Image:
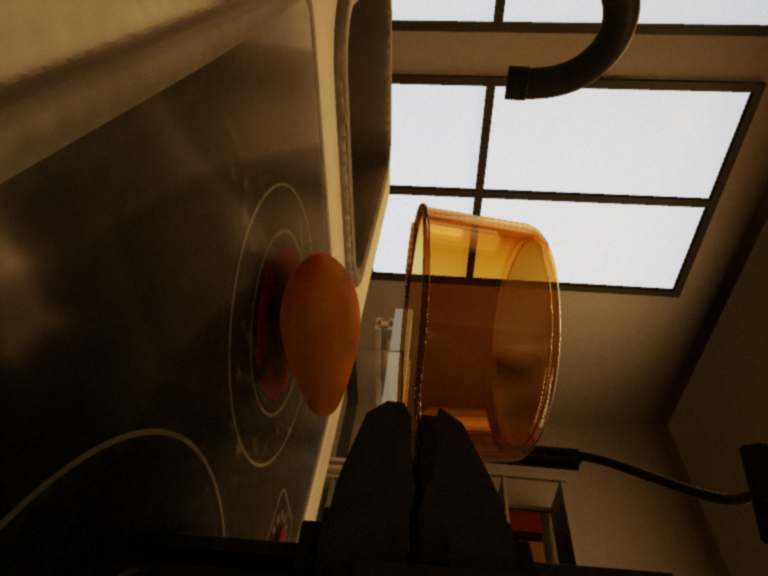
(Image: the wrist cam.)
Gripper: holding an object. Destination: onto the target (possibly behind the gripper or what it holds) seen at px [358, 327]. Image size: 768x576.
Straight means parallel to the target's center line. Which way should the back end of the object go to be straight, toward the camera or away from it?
Toward the camera, by 6°.
